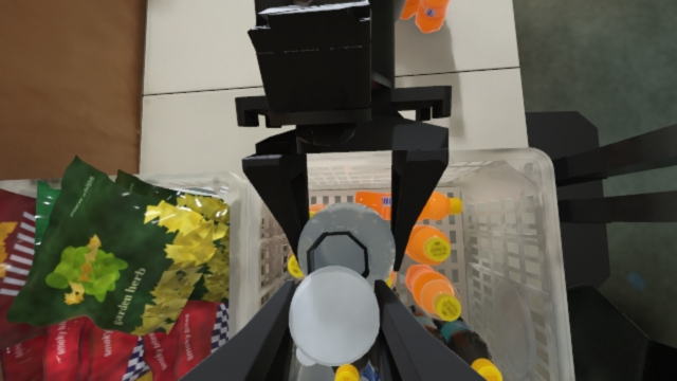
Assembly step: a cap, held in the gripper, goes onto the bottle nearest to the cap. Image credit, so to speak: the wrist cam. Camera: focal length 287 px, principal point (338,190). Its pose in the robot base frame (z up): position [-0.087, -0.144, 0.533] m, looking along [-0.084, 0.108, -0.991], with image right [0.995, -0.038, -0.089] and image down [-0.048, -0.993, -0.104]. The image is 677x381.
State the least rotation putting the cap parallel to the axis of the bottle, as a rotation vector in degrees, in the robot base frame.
[-1, -5, 0]
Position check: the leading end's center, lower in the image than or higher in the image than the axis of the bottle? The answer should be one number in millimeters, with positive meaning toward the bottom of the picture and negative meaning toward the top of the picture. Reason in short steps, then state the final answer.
Leading end at (334,307), bottle at (337,262)
Gap along the axis ≈ 3.9 mm
Pushed straight on, it lands at (335,304)
Its miss has a component of 41.5 px toward the bottom of the picture
Scale that way ≈ 2.74 px/mm
Offset = 41.5 / 2.74 = 15.1 mm
So: 15.1
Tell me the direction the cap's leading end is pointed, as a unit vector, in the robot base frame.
[-0.09, 0.02, -1.00]
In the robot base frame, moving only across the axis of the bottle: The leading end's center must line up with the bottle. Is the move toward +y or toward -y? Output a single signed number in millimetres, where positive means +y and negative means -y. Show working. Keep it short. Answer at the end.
Move to the right ≈ 0.6 mm, along [1.00, -0.04, 0.00]
Move toward the bottom of the picture ≈ -15.1 mm, along [-0.04, -1.00, 0.00]
y: 0.6 × -0.04 + -15.1 × -1.0 = 15.1 mm
So: 15.1
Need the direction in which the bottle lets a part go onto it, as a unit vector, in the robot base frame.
[0.00, 0.00, -1.00]
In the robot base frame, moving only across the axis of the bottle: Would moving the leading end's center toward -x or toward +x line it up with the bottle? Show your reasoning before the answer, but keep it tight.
Move to the right ≈ 0.6 mm, along [1.00, -0.04, 0.00]
Move toward the bottom of the picture ≈ -15.1 mm, along [-0.04, -1.00, 0.00]
x: 0.6 × 1.0 + -15.1 × -0.04 = 1.2 mm
So: +x
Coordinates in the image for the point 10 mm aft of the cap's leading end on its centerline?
(334,317)
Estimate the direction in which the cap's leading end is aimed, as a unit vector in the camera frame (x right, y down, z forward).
[-0.01, 0.09, 1.00]
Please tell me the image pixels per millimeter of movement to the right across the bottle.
2.6
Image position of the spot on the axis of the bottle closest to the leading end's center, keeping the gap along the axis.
(336,264)
